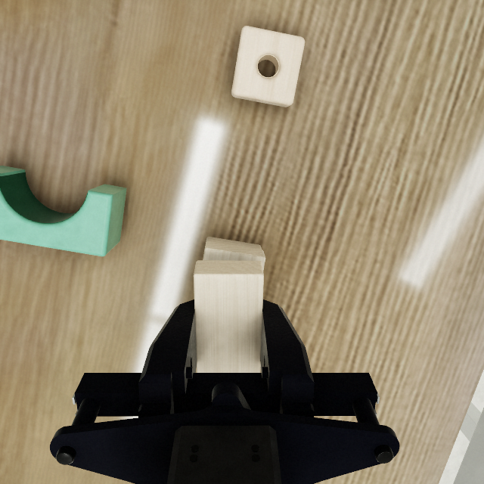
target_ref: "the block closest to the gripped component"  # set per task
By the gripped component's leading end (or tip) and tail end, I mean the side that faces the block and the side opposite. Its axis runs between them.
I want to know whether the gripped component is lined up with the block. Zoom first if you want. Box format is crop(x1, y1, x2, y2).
crop(150, 250, 350, 450)
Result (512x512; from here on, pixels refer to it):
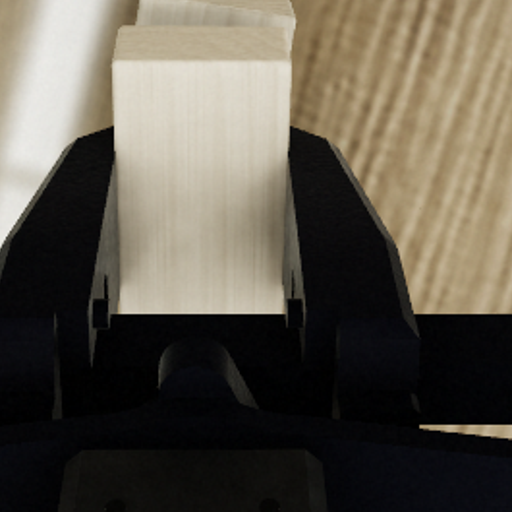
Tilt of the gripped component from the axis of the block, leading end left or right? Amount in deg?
1.0° right
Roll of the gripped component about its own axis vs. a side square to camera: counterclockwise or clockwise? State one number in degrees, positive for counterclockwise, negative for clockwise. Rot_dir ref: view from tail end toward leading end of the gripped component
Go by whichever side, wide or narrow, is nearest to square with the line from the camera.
+1.3
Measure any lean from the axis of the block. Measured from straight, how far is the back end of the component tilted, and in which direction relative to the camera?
9.0°, away from the camera
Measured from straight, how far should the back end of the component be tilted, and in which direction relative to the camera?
9.0°, toward the camera
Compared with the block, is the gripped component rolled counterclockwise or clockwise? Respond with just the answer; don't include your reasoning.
Counterclockwise
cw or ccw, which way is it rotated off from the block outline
ccw
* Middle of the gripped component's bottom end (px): (202, 174)
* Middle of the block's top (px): (193, 158)
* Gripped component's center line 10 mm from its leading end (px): (201, 207)
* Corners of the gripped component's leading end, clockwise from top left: (118, 23), (287, 24), (277, 308), (127, 307)
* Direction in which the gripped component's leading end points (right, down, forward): [-0.01, -0.39, 0.92]
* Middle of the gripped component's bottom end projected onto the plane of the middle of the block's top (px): (202, 159)
